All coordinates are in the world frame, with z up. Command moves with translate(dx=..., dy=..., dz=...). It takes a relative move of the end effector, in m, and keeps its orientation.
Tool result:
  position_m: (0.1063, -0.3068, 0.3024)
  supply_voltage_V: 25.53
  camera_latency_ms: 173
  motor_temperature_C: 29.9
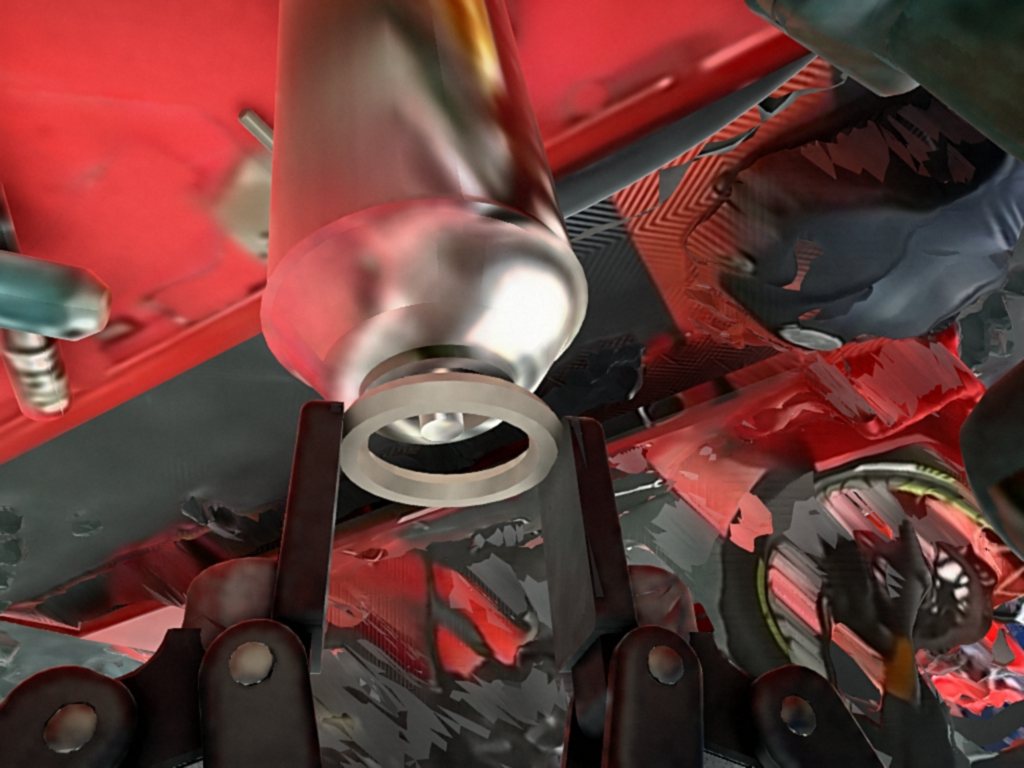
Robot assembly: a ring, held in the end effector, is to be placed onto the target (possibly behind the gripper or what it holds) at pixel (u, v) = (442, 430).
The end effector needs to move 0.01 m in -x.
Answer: translate(dx=-0.0100, dy=0.0000, dz=0.0000)
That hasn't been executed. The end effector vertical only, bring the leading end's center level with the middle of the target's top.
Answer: translate(dx=0.0000, dy=0.0000, dz=-0.0027)
